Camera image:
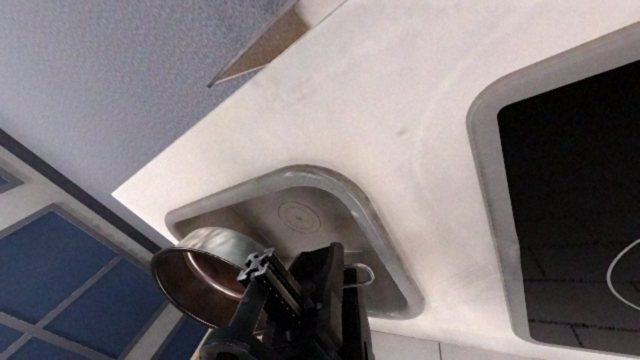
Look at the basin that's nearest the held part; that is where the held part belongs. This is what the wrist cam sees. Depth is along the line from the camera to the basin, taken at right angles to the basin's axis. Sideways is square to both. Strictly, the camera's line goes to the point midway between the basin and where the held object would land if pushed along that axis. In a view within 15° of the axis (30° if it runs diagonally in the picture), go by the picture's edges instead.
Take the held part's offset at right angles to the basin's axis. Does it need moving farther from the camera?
Yes.

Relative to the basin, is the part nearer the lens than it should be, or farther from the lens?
Nearer

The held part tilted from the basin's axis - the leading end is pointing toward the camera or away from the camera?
Away

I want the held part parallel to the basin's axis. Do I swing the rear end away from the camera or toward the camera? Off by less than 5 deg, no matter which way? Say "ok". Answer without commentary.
Away
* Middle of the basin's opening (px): (273, 266)
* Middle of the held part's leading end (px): (235, 265)
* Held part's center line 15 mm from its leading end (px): (224, 281)
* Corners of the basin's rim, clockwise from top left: (161, 225), (328, 173), (420, 320), (254, 299)
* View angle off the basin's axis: 69 deg
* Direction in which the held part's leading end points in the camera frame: [0.21, -0.48, 0.85]
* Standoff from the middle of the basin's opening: 21 mm
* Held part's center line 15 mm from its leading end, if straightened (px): (223, 282)
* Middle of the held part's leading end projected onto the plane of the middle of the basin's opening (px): (249, 244)
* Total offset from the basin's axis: 36 mm
